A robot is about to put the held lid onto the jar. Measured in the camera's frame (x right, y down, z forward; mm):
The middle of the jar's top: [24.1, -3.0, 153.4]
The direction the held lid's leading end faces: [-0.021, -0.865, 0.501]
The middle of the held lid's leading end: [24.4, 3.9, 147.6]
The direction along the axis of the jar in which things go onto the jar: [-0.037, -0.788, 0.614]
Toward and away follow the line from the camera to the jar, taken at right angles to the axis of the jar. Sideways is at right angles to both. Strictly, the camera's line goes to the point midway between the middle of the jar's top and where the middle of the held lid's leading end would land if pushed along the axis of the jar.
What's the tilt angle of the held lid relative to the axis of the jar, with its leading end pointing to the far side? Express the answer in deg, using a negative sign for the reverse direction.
-7

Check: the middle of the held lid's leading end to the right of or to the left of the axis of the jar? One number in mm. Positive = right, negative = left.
0

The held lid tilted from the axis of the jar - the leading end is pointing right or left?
right
